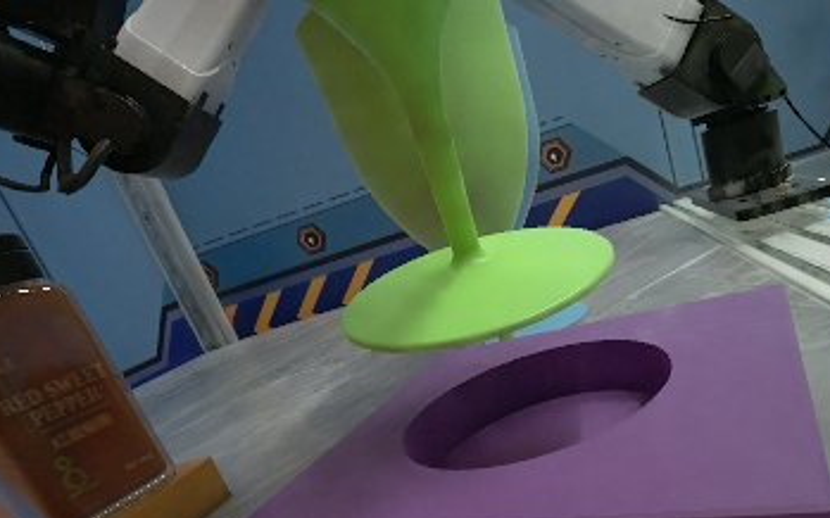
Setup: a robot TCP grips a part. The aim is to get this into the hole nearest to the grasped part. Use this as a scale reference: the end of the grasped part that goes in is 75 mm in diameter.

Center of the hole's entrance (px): (533,393)
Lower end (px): (476,283)
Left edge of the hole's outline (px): (402,438)
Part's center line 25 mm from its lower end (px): (449,191)
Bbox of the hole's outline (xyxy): [401, 339, 671, 469]
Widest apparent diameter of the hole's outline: 281 px
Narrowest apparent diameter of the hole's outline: 100 px
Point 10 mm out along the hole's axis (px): (522,361)
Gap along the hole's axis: 32 mm
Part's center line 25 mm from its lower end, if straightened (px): (445,191)
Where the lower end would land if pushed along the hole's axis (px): (513,390)

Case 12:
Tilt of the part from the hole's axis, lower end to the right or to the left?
Left

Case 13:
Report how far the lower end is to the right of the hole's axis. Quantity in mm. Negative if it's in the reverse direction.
-5

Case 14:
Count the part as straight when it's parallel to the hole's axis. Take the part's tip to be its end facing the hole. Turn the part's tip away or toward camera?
toward

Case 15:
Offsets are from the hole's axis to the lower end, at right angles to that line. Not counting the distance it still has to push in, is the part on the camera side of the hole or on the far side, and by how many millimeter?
On the far side, 8 mm.

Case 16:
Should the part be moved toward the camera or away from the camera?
toward the camera
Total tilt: 11.3°
